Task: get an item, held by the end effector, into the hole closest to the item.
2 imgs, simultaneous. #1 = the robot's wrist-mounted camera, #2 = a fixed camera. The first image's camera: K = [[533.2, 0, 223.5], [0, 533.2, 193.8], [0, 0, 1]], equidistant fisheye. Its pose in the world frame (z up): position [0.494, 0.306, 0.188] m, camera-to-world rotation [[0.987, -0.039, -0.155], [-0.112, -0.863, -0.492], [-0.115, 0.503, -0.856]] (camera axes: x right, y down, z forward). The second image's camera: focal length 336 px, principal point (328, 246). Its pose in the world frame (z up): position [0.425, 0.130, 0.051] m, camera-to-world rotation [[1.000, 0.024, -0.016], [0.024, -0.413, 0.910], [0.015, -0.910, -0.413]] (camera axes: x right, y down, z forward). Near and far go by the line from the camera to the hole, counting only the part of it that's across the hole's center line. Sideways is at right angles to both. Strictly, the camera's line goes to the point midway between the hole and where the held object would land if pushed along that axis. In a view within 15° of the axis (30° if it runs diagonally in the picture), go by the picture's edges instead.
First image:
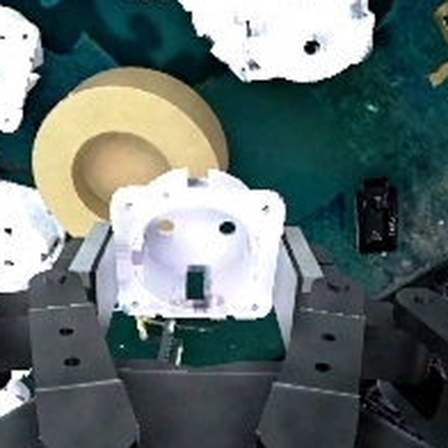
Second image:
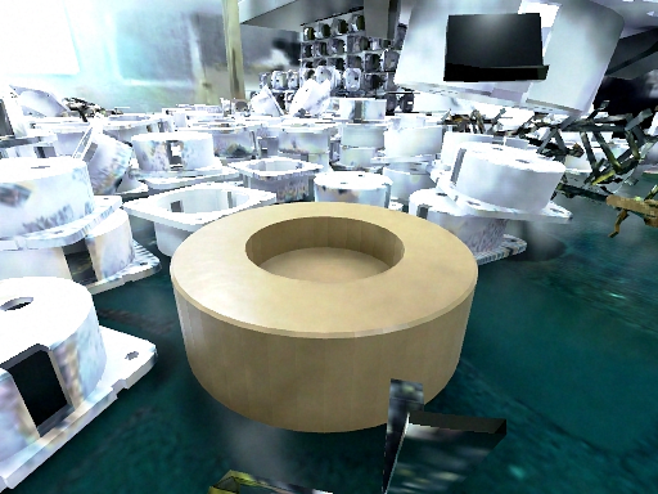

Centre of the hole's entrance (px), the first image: (122, 181)
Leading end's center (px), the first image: (196, 225)
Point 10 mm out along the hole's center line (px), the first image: (114, 194)
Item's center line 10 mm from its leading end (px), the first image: (196, 243)
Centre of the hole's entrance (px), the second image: (325, 242)
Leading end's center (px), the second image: (481, 100)
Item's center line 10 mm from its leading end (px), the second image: (498, 51)
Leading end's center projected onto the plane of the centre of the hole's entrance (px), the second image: (455, 242)
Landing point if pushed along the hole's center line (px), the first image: (212, 172)
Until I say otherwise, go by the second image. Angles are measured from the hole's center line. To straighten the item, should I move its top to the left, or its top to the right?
Top to the left
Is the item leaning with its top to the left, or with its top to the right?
Top to the right
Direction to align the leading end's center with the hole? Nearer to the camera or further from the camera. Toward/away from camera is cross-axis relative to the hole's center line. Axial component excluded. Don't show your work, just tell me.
Nearer
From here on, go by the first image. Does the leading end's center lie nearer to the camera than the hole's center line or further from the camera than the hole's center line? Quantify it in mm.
19.7 mm nearer
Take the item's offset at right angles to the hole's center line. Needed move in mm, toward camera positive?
-19.7 mm
